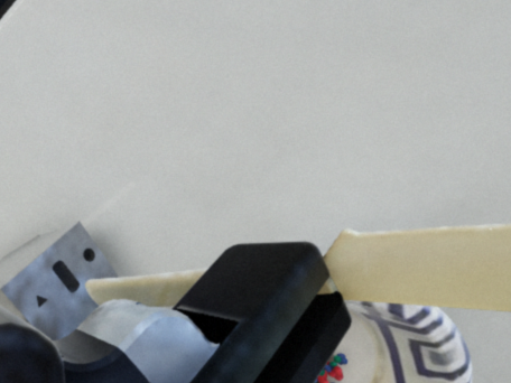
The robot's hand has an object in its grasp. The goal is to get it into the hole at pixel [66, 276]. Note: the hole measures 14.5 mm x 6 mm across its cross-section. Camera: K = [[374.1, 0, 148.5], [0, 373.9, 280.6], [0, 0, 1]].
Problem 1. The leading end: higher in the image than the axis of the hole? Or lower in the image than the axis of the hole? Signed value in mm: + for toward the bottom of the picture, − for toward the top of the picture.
8.1
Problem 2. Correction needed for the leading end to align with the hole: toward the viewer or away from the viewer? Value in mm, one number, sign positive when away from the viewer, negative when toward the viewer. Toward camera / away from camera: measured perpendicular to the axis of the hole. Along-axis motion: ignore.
5.4
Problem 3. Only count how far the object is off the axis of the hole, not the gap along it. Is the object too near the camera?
Yes
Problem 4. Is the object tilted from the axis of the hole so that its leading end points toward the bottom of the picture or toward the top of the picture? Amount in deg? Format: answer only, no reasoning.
up, 1°
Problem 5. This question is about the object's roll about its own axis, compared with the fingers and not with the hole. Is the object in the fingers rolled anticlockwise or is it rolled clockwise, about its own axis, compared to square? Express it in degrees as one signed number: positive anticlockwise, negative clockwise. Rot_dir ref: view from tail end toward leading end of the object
-1
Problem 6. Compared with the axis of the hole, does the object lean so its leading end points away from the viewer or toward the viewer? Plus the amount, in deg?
away, 1°
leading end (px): [92, 294]
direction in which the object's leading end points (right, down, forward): [-0.66, 0.05, 0.75]
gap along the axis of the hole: 25.7 mm
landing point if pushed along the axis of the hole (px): [57, 297]
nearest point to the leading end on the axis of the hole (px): [102, 270]
